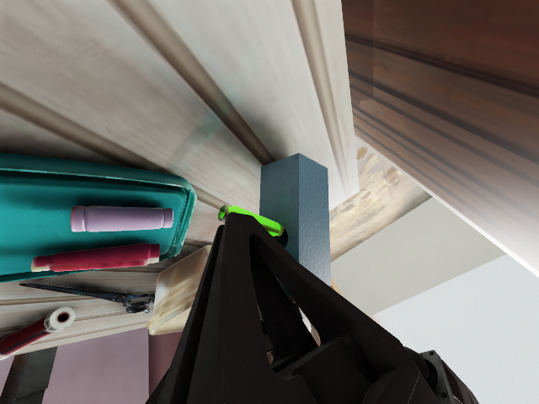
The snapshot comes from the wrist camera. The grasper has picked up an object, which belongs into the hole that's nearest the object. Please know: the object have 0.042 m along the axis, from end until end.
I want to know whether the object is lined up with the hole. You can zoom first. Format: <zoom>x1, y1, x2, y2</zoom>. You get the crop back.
<zoom>240, 170, 340, 270</zoom>
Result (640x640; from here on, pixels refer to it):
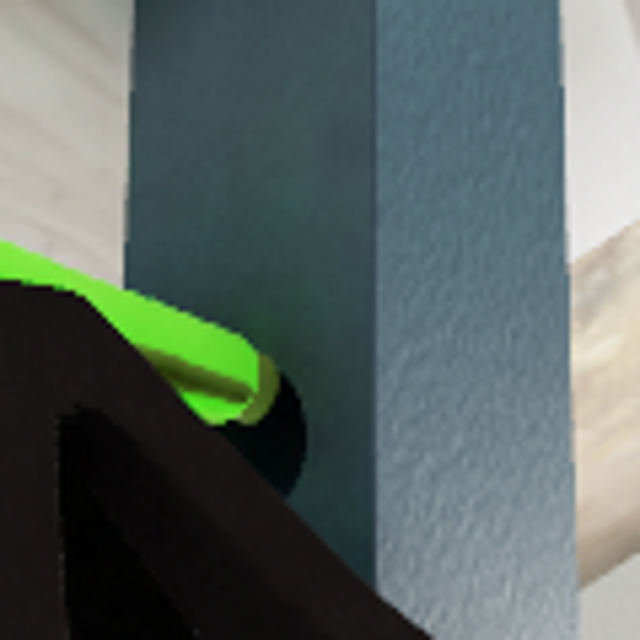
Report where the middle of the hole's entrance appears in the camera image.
(252, 435)
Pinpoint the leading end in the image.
(253, 388)
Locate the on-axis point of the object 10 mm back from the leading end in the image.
(182, 365)
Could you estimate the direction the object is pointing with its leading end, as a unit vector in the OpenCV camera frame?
[0.73, 0.33, 0.60]
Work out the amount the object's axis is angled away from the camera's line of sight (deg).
46.2°
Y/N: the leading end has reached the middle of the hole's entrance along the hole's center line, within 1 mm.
Yes
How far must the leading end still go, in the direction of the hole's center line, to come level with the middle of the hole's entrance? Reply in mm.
1 mm
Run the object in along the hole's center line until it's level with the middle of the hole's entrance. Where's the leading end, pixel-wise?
(259, 388)
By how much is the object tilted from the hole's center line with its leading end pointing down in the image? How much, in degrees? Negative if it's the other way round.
12.1
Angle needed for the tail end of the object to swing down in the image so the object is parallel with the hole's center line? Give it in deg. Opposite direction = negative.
12.1
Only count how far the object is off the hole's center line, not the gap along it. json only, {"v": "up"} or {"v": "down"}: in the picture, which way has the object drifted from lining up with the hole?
{"v": "up"}
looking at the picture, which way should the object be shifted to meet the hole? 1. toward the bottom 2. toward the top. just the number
1
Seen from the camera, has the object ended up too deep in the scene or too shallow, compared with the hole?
Too shallow
